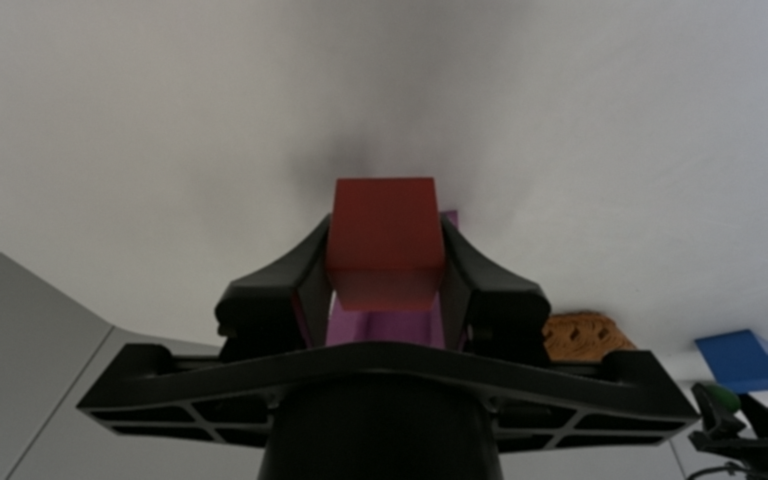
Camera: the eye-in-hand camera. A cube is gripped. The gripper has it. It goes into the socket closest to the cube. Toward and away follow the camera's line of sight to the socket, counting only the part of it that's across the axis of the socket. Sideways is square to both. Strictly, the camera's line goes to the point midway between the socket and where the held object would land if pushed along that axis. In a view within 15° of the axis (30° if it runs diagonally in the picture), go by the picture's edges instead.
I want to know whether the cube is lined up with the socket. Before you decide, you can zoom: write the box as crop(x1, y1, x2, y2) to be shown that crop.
crop(330, 210, 530, 410)
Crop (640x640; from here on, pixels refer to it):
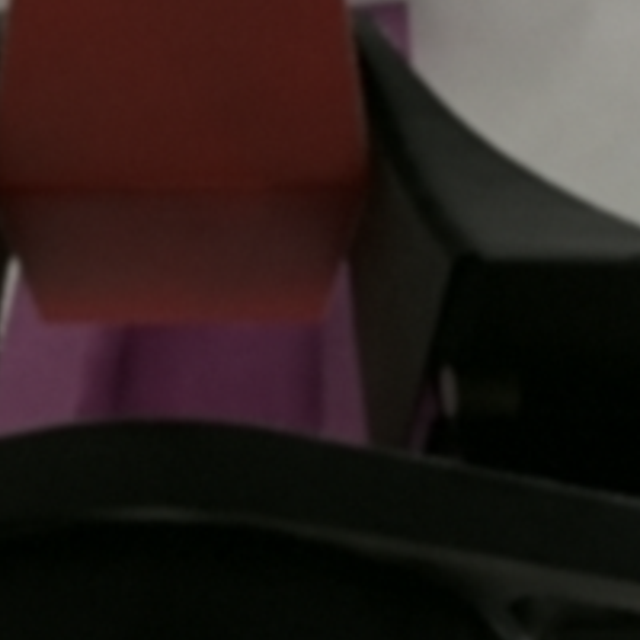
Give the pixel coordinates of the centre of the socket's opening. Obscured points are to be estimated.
(203, 311)
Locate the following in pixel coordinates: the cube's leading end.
(181, 192)
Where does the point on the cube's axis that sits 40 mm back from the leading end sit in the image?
(177, 59)
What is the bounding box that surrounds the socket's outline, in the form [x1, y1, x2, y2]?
[70, 200, 324, 439]
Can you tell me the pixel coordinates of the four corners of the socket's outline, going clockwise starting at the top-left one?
(110, 209), (324, 200), (321, 439), (70, 433)
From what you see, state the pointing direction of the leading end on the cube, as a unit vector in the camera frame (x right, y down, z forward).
[0.02, 0.55, 0.84]
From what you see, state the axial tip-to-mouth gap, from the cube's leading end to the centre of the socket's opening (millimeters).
33.3 mm
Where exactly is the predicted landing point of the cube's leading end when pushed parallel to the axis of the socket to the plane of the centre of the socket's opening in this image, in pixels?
(221, 282)
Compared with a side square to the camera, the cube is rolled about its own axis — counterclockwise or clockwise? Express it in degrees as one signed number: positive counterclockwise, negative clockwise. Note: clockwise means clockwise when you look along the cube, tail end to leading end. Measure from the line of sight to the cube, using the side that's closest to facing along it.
-1.4
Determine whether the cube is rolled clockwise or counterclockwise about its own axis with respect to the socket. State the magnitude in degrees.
Counterclockwise, 5.5°
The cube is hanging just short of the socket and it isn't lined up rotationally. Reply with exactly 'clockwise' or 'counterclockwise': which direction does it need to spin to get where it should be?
clockwise
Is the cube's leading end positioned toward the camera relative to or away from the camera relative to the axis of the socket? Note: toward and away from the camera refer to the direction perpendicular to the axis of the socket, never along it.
Away
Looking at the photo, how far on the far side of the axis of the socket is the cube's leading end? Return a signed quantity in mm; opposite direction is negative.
4.0
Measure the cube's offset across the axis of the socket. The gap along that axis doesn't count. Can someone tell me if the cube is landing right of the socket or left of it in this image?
It's landing right of it.
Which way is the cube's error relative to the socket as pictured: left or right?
Right
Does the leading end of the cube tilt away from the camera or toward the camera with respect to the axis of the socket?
Away
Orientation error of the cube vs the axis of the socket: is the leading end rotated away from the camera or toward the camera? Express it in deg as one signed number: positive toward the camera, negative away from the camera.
-11.2
